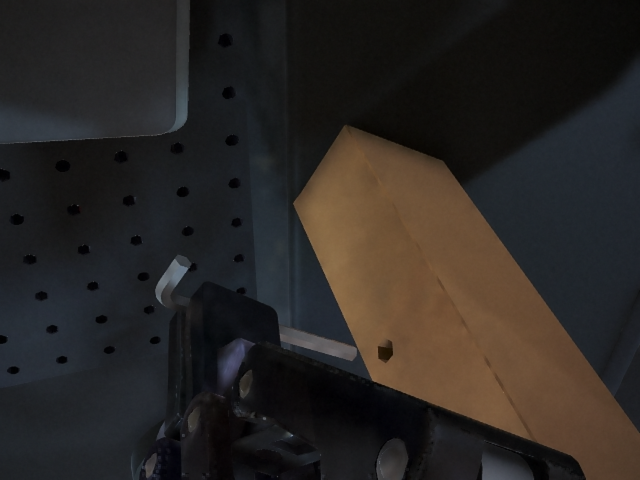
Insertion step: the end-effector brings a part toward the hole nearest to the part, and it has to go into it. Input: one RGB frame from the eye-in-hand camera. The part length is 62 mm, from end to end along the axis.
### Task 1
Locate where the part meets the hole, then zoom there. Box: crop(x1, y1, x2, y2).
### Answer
crop(220, 260, 430, 470)
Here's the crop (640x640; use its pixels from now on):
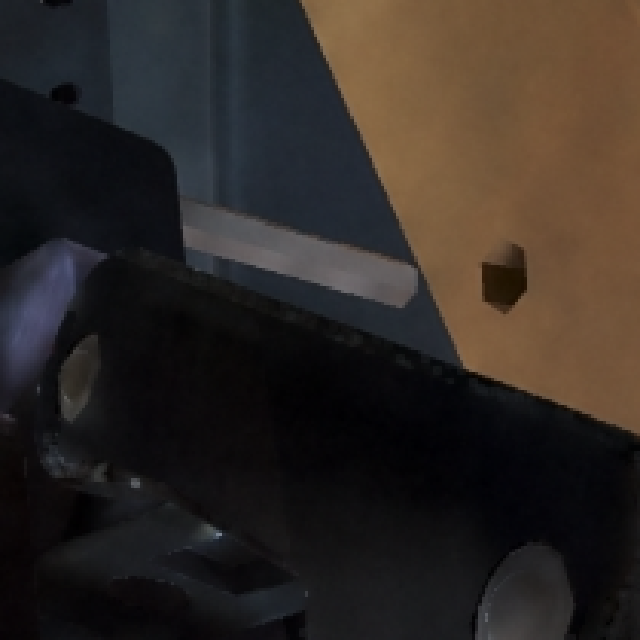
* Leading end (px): (403, 284)
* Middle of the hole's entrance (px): (503, 275)
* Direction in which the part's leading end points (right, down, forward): [0.78, 0.31, 0.54]
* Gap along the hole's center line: 16.8 mm
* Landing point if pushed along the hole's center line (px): (541, 307)

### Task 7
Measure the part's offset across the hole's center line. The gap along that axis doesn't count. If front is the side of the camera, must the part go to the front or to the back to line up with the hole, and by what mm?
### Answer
To the back, 6.3 mm.

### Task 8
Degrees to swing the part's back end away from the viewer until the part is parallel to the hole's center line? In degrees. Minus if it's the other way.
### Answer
1

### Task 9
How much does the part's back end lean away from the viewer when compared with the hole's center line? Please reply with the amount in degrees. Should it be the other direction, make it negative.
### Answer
-1
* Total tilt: 6°
